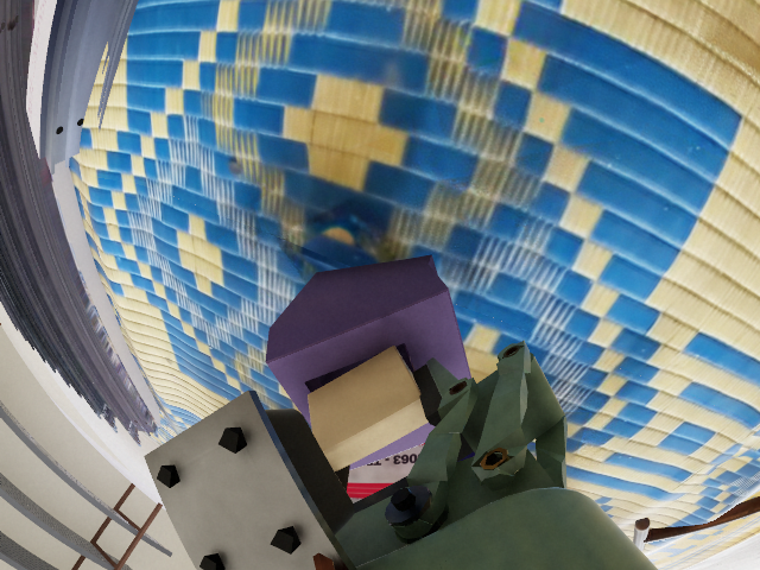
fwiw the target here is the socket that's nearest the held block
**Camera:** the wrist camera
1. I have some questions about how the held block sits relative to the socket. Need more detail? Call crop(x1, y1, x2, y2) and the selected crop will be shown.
crop(280, 290, 490, 500)
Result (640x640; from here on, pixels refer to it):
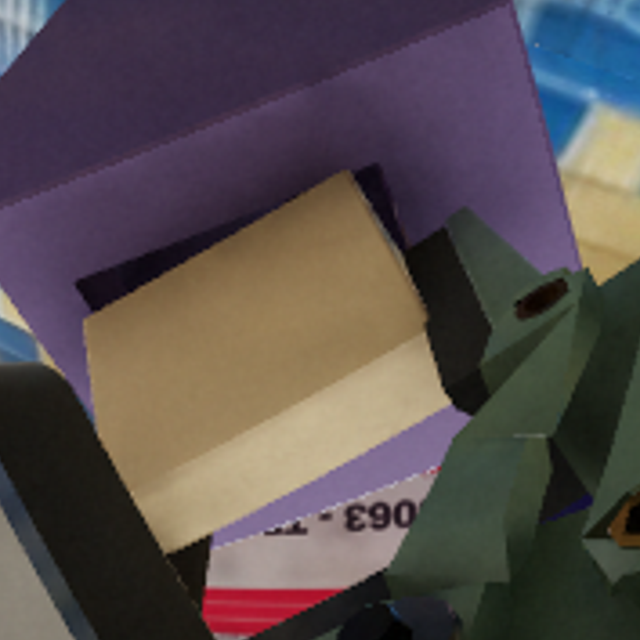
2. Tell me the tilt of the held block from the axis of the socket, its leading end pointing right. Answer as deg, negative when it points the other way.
-3
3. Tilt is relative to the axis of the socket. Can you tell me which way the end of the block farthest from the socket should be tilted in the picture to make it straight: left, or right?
Left
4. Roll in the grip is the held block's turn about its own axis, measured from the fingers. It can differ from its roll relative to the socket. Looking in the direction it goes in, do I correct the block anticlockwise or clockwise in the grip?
anticlockwise
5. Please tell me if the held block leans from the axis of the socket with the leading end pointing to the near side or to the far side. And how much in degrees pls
3° to the far side
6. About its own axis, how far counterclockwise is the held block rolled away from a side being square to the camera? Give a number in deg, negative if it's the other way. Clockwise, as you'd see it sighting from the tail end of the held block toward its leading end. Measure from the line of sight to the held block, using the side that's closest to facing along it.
14
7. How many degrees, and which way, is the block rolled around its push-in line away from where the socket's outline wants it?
8° counterclockwise.
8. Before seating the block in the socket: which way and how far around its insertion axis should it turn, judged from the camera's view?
clockwise 8°
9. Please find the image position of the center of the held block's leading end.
[284, 341]
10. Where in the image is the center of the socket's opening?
[279, 331]
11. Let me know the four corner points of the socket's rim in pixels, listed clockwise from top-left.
[72, 281], [378, 161], [458, 366], [197, 466]
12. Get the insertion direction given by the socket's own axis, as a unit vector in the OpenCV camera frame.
[-0.20, -0.42, 0.89]
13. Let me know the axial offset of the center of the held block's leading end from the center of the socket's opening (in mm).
2.8
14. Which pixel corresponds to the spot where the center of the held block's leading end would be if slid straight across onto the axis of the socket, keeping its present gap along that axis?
[282, 342]
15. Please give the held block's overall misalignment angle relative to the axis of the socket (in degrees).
5
